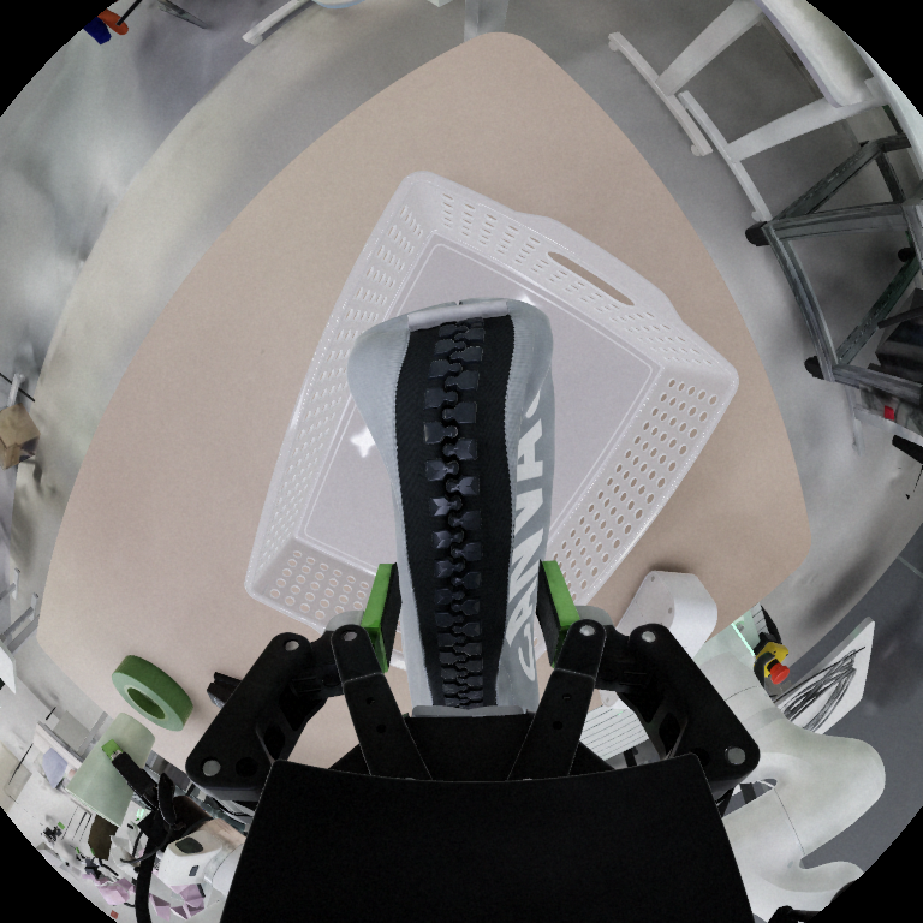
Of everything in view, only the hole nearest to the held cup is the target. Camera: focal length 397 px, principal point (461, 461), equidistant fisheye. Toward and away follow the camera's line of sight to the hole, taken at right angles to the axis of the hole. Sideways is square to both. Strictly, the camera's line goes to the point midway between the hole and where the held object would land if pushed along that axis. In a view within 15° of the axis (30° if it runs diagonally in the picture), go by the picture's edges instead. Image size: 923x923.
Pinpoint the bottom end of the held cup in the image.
(137, 726)

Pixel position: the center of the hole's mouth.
(145, 703)

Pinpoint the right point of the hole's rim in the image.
(164, 718)

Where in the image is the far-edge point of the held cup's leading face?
(134, 730)

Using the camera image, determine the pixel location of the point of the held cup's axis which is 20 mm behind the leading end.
(131, 736)

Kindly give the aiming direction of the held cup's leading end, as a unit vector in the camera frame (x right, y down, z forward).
[0.00, -0.36, 0.93]

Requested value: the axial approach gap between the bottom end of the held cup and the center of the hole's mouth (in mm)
38.2 mm

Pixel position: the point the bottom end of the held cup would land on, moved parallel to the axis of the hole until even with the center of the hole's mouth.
(148, 708)

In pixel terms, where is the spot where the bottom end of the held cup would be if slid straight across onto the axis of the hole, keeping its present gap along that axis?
(134, 722)

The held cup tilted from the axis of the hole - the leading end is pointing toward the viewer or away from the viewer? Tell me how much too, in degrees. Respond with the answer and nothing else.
Toward, 1°

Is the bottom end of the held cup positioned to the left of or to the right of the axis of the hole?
Right

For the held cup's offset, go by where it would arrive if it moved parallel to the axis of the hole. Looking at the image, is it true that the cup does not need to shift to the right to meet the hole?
Yes

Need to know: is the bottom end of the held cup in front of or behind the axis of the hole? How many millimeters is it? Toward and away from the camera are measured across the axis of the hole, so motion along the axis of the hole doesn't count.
Can't tell exactly from this view: somewhere between 6.0 mm behind and 32.0 mm behind. A closer look or another angle would help.
